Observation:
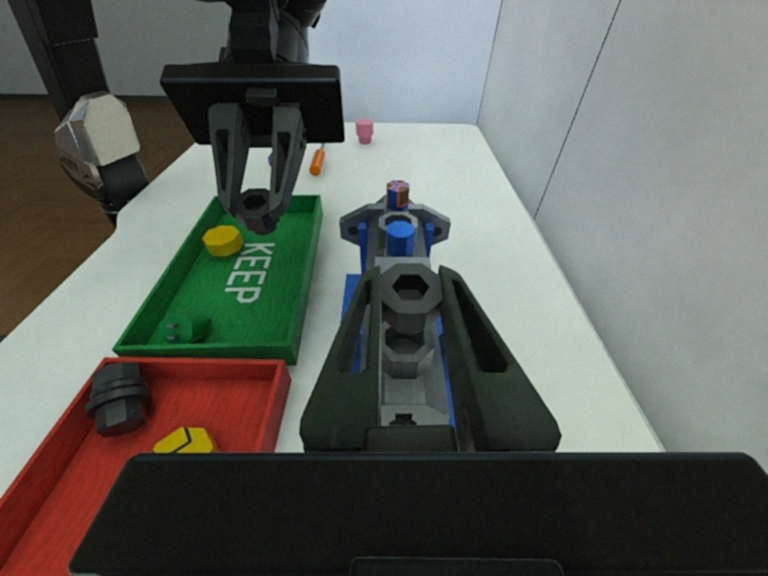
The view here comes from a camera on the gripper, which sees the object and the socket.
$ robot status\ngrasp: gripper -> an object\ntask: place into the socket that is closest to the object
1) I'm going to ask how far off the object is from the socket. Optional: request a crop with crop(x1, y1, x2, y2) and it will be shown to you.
crop(350, 260, 490, 400)
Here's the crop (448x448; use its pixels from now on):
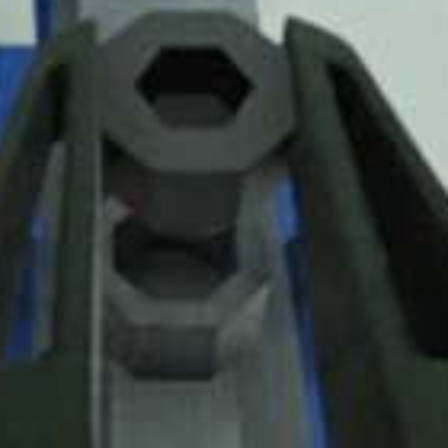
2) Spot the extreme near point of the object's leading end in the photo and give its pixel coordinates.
(178, 240)
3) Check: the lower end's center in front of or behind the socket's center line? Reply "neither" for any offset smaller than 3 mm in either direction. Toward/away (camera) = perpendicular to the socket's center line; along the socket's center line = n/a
neither
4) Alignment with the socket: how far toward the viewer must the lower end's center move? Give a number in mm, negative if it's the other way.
0.2
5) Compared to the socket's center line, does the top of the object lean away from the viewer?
No
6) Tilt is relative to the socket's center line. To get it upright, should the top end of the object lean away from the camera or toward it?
away
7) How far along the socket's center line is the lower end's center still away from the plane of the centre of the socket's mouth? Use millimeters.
13.5 mm
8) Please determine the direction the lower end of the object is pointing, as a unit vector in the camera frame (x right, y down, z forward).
[0.00, 0.64, 0.77]
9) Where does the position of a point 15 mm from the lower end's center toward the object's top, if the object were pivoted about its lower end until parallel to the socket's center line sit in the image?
(191, 108)
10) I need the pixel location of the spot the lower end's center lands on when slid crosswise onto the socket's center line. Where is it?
(180, 187)
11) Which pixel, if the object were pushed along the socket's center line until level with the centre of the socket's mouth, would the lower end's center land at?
(178, 246)
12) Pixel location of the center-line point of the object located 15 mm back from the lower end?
(191, 116)
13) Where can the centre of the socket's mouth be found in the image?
(174, 247)
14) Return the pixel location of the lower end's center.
(183, 186)
